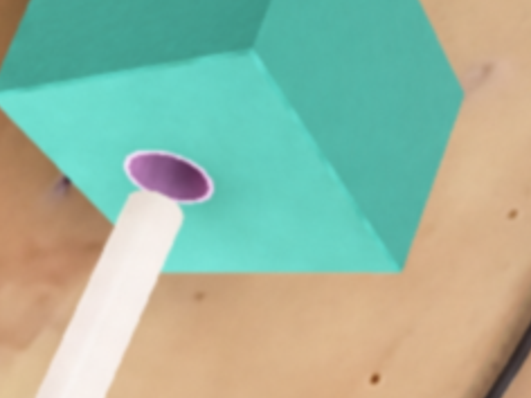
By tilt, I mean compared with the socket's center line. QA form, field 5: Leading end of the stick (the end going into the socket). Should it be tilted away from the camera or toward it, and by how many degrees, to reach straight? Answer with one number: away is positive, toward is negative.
-6°

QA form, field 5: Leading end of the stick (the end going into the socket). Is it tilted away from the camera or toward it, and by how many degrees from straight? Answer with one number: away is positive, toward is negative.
6°
